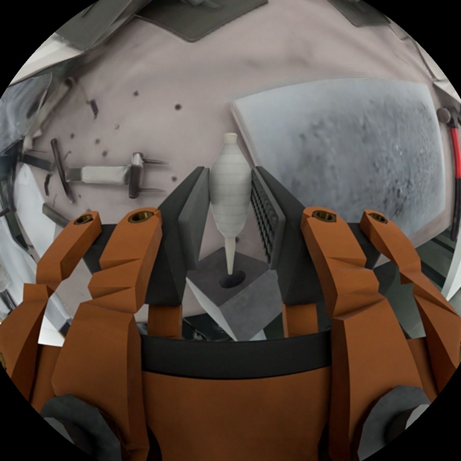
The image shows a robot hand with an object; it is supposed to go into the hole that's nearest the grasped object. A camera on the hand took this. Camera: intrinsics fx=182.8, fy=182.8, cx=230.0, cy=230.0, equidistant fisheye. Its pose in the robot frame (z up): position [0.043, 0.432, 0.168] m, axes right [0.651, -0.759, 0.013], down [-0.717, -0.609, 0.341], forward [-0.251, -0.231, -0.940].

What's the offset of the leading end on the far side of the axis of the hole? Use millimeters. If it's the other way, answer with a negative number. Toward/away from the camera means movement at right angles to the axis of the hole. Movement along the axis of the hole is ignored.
1

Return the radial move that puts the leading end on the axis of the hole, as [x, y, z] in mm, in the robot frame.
[0.0, 0.0, 0.8]

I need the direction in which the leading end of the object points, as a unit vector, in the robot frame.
[-0.76, -0.65, -0.02]

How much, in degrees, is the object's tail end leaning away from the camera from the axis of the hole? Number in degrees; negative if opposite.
-5

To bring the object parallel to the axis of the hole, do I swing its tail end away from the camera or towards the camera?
away

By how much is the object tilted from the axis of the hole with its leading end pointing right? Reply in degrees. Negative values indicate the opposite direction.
-19

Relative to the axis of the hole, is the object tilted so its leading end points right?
no

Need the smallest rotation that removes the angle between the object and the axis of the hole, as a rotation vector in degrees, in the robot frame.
[-1, 1, 20]
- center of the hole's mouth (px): (232,278)
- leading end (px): (230,273)
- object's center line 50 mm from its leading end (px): (230,201)
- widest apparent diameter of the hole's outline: 28 px
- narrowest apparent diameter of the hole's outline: 15 px
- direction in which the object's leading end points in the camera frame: [0.00, 0.93, 0.36]
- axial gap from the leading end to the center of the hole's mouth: 4 mm
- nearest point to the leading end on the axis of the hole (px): (230,274)
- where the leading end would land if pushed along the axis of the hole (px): (232,278)
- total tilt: 20°
